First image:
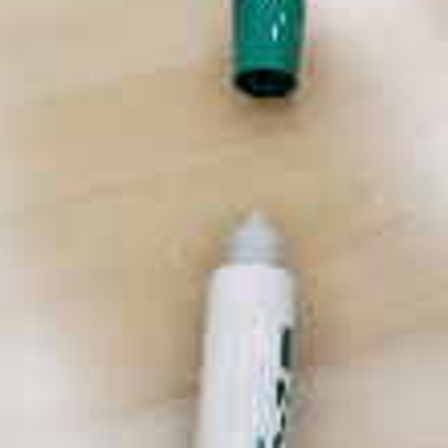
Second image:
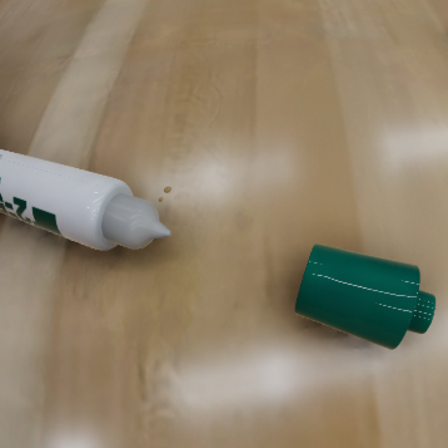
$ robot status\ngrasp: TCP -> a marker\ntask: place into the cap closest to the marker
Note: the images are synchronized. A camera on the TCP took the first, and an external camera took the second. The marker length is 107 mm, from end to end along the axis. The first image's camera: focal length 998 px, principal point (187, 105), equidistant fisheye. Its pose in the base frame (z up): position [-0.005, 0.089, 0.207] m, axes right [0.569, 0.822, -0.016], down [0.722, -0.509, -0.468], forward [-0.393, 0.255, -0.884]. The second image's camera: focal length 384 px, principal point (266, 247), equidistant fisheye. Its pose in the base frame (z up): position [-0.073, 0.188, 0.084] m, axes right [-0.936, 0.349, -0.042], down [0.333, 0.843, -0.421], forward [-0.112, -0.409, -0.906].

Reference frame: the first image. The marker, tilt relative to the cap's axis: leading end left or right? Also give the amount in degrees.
0°
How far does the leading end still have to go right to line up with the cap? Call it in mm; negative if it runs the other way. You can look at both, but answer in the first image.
0
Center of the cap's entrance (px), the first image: (265, 83)
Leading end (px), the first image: (257, 208)
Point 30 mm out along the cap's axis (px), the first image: (258, 206)
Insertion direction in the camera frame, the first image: [0.08, -0.88, 0.46]
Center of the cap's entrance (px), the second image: (304, 278)
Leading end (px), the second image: (170, 234)
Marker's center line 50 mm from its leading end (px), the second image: (22, 187)
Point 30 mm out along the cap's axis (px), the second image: (175, 238)
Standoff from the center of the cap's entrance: 31 mm
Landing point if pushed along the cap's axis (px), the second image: (305, 275)
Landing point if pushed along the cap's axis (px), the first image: (263, 81)
